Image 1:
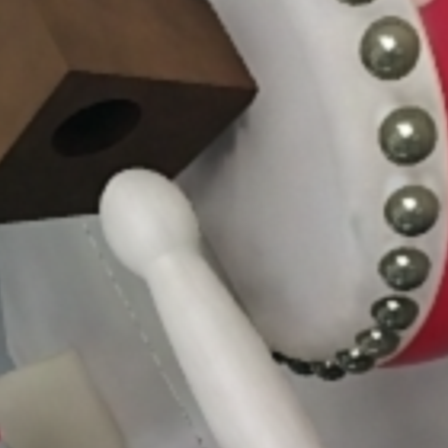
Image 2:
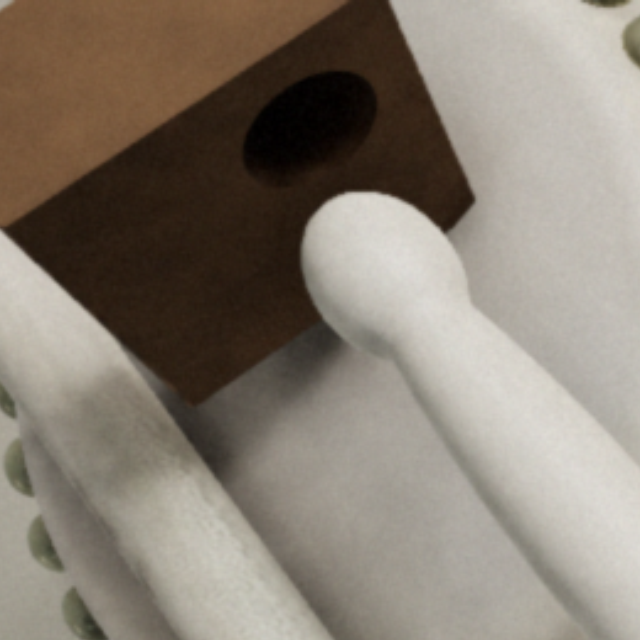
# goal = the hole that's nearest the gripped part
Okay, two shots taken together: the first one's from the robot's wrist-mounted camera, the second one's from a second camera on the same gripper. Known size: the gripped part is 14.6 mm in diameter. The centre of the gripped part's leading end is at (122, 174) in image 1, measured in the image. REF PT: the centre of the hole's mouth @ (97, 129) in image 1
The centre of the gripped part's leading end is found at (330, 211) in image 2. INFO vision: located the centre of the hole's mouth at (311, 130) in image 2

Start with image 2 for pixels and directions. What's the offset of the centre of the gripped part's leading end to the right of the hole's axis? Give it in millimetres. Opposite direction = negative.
-3.6

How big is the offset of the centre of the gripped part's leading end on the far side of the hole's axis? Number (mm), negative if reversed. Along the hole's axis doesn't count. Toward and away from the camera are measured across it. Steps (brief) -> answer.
Image 2: leading end at (330, 211), hole at (311, 130)
Image 1: leading end at (122, 174), hole at (97, 129)
Let g be the gap along the axis, d the offset away from image 2's camera, and s the offset to the right in image 2
s ≈ -3.6 mm
In image 2 it looks 7.2 mm out along the axis: 0.81 g + 0.58 d + 0.01 s = 7.2
In image 1 it looks 0.0 mm across the axis (right is positive): 0.74 d + 0.68 s = 0.0
Solving: g = 6.6 mm, d = 3.3 mm
Final answer: 3.3

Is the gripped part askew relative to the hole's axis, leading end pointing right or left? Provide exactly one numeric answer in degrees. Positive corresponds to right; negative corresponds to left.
-1
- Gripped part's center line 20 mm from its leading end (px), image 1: (179, 278)
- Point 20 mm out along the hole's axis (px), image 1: (155, 237)
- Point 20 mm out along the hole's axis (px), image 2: (423, 269)
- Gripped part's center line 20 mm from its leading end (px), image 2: (444, 348)
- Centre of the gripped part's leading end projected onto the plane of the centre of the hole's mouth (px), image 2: (295, 168)
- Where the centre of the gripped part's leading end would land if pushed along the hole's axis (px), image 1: (104, 141)
